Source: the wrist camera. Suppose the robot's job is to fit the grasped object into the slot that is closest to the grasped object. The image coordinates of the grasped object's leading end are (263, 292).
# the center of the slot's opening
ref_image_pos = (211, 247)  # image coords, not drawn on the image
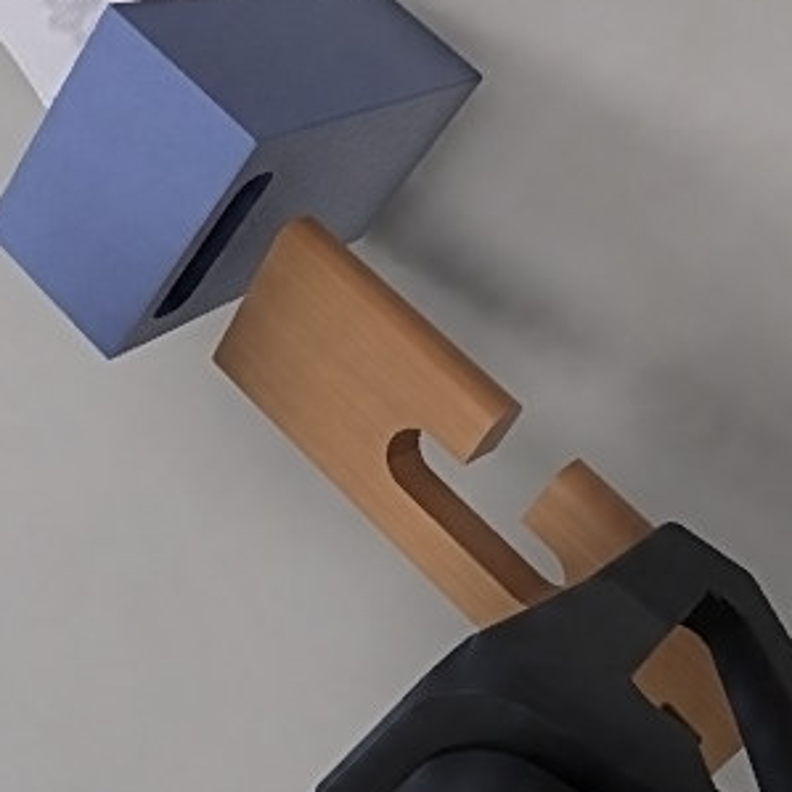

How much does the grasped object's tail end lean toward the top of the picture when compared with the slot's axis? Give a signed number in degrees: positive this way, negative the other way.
1
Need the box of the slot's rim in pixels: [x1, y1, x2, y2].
[153, 171, 272, 318]
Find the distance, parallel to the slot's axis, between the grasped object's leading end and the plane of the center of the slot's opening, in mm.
7.9 mm
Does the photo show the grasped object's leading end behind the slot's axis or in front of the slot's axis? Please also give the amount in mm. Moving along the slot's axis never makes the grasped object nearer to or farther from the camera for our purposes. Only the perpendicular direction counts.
8.2 mm behind
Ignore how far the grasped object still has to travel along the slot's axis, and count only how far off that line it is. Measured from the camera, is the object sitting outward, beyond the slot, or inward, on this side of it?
Outward
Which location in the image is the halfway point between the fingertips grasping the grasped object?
(641, 633)
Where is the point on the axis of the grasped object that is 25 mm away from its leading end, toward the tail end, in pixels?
(381, 405)
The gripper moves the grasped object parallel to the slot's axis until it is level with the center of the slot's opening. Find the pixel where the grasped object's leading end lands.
(225, 255)
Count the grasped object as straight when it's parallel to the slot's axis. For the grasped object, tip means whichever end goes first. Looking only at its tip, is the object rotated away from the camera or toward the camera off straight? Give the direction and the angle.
Away from the camera, 13°
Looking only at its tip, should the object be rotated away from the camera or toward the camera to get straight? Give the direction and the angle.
Toward the camera, 13°
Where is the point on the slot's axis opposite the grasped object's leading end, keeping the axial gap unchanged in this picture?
(250, 286)
